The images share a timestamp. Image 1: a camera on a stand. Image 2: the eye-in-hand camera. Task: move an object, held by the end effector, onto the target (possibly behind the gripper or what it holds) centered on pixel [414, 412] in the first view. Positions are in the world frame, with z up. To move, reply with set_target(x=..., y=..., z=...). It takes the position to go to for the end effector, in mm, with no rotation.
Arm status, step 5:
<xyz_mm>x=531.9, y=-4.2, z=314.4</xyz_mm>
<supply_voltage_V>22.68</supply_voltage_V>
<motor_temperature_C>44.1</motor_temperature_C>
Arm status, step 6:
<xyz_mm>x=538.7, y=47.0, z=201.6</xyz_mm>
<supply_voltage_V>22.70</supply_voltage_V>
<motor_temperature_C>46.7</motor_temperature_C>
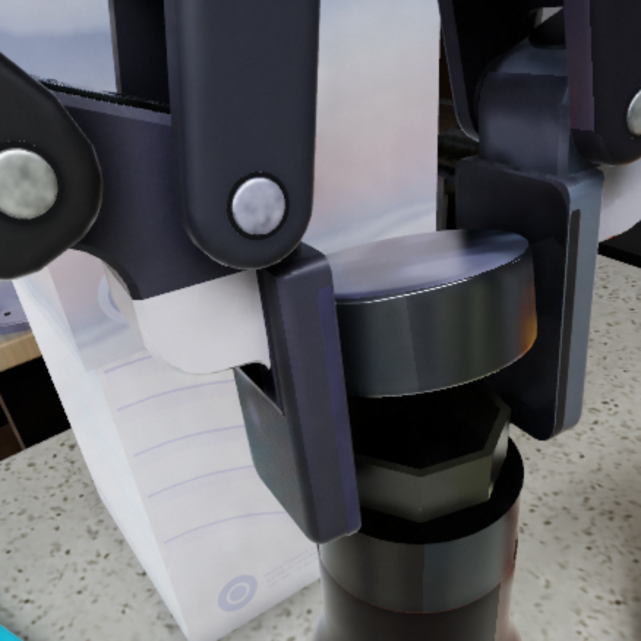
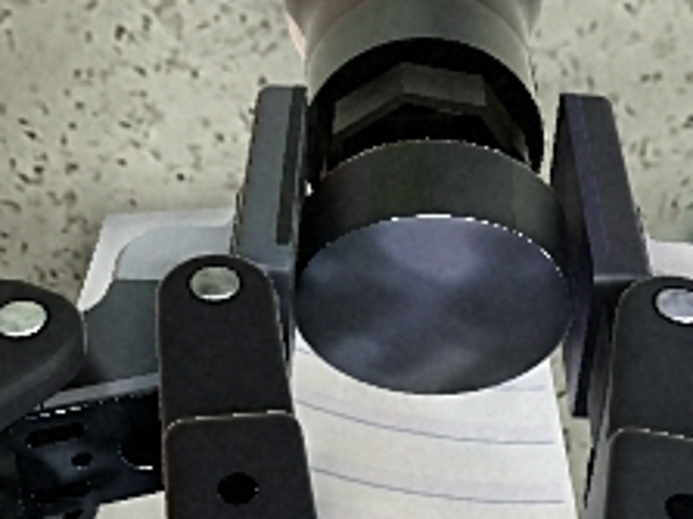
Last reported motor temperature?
46.7 C

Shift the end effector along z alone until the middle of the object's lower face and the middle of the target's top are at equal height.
set_target(x=538.7, y=47.0, z=190.6)
